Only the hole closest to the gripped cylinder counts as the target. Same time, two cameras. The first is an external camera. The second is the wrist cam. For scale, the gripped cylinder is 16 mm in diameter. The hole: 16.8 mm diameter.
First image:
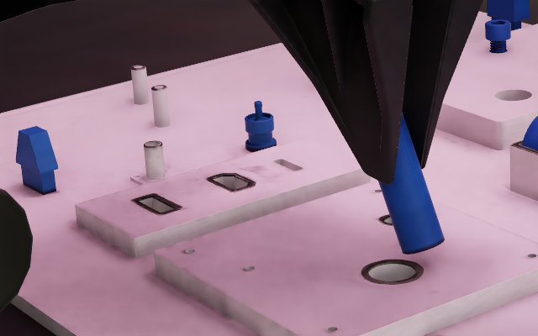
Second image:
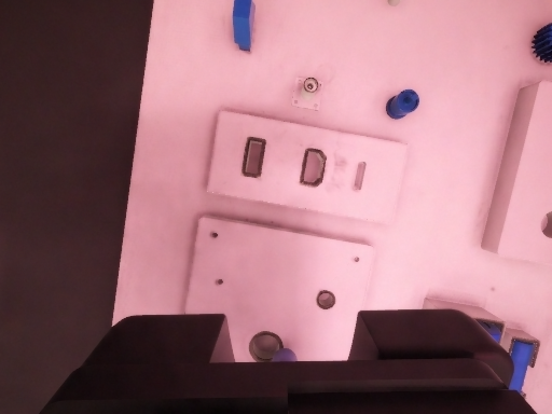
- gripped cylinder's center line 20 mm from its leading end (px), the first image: (406, 195)
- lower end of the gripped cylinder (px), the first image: (424, 247)
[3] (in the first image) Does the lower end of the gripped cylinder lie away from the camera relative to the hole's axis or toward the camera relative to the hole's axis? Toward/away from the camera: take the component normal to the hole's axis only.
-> away
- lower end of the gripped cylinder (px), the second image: (284, 362)
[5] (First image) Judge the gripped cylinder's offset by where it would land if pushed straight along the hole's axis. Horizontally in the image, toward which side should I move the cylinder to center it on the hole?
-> The left.
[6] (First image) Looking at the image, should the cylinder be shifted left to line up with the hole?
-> Yes
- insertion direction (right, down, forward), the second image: [-0.01, -0.09, 1.00]
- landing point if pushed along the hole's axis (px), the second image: (284, 355)
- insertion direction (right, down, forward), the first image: [0.06, 0.94, 0.34]
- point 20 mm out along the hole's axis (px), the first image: (389, 219)
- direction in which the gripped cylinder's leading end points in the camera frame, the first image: [0.32, 0.94, 0.09]
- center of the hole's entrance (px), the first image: (392, 271)
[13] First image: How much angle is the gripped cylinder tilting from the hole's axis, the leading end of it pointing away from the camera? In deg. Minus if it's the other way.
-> -13.3
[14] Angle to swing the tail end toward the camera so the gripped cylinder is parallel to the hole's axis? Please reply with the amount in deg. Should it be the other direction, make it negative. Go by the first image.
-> 13.3
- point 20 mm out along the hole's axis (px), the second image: (265, 368)
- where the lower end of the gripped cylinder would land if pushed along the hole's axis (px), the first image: (424, 264)
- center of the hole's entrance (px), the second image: (266, 347)
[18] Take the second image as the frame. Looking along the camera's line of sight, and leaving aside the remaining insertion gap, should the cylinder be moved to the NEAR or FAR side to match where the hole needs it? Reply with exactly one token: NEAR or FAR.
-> NEAR
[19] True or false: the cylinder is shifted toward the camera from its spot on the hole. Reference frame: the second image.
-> False
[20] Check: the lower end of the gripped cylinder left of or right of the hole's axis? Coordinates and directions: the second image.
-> right
